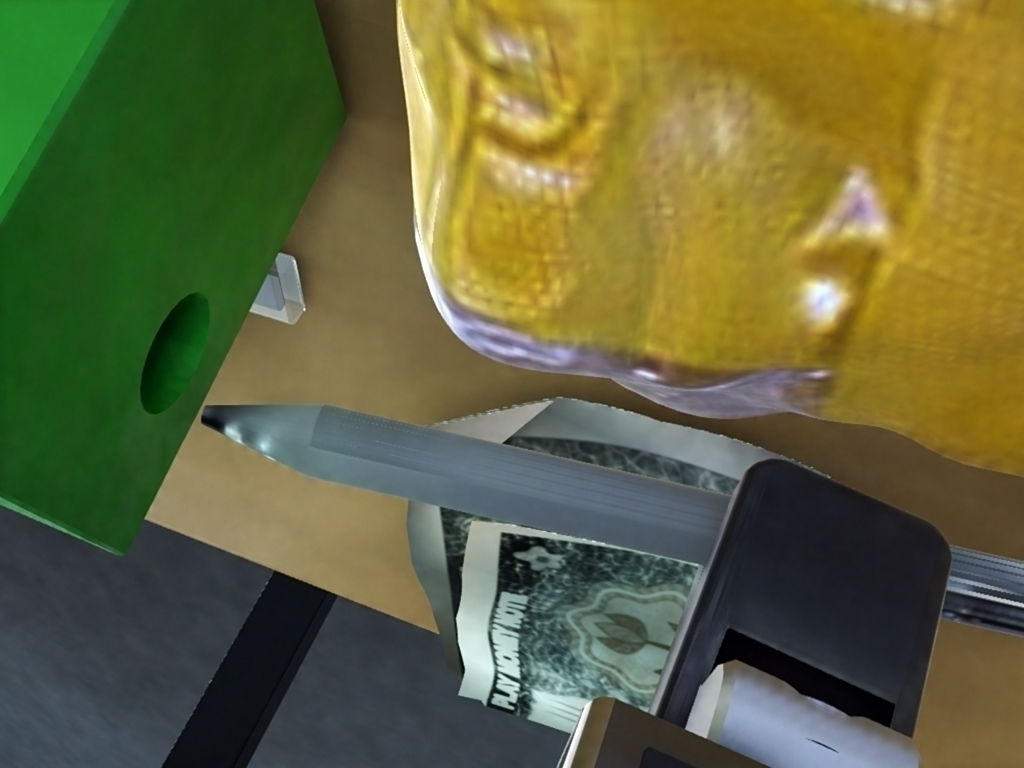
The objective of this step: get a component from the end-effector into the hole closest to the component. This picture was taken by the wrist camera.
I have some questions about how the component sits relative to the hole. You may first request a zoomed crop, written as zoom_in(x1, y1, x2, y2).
zoom_in(90, 180, 540, 630)
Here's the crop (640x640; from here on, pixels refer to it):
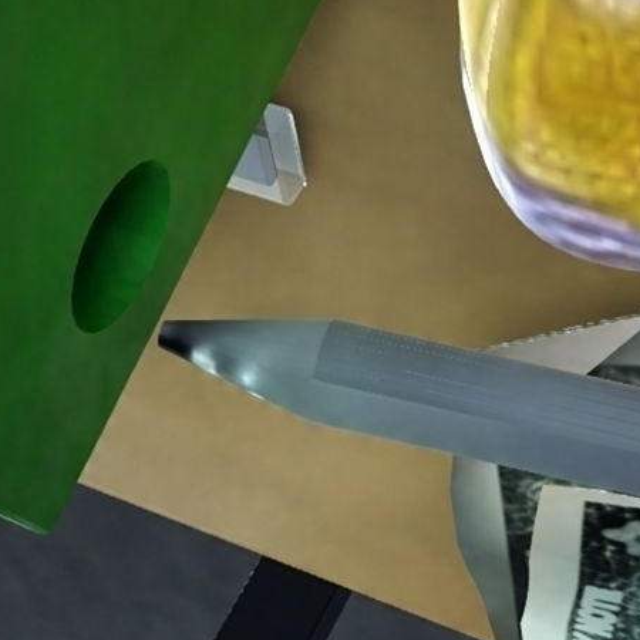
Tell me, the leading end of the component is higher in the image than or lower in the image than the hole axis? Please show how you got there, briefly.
Leading end at (162, 333), hole at (122, 247)
Gap along the axis ≈ 5.4 mm
Pushed straight in, it lands at (96, 306)
Its miss has a component of 64.8 px toward the bottom of the picture
Scale that way ≈ 13.72 px/mm
Offset = 64.8 / 13.72 = 4.7 mm
So: Lower
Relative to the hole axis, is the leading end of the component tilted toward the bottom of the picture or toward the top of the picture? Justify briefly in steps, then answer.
Leading end at (162, 333)
30 mm back along its center line: (564, 422)
If it were straight, that would be at (541, 489)
The difference has a component of 71.0 px toward the top of the picture
At about 14.02 px/mm, that's 71.0 / 14.02 = 5.1 mm
Its back end leans asin(5.1 / 30) = 10° that way, so its leading end points toward the bottom of the picture
So: Down
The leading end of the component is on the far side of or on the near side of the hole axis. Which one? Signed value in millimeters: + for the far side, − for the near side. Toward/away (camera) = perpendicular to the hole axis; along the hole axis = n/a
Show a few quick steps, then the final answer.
Leading end at (162, 333), hole at (122, 247)
Gap along the axis ≈ 5.4 mm
Pushed straight in, it lands at (96, 306)
Its miss has a component of 1.0 px to the near side
Scale that way ≈ 5.23 px/mm
Offset = 1.0 / 5.23 = 0.2 mm
So: -0.2
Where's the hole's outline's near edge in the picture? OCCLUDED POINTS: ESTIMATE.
(88, 231)
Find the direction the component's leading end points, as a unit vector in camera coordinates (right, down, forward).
[-0.98, -0.21, 0.00]
